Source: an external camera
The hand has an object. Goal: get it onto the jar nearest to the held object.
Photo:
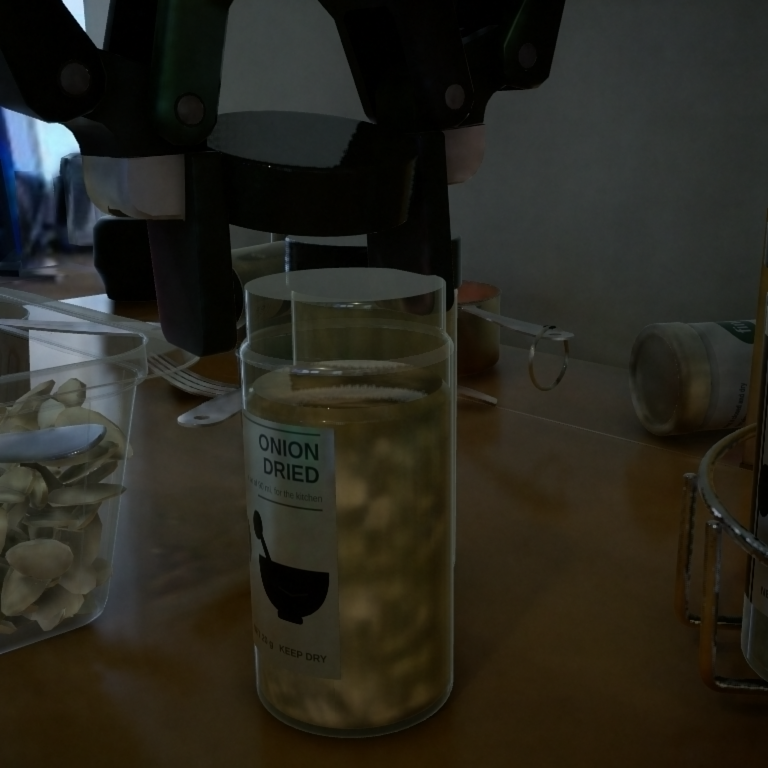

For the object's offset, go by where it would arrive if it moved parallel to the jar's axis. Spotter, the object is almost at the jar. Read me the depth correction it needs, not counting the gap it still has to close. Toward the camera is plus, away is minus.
+4.8 mm
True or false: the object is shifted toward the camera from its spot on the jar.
False
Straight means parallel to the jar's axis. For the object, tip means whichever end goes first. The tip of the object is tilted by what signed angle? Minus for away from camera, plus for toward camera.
-12°
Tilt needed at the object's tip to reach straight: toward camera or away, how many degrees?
Toward, 12°
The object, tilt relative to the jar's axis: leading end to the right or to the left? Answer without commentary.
Left
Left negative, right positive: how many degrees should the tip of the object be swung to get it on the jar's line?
5°
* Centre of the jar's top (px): (345, 282)
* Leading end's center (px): (299, 200)
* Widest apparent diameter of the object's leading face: 229 px
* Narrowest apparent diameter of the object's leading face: 67 px
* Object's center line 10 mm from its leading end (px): (302, 149)
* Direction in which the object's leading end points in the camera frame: [-0.10, 0.90, 0.43]
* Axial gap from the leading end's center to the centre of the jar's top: 15.6 mm
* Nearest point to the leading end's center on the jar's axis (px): (343, 201)
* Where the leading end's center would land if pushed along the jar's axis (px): (301, 279)
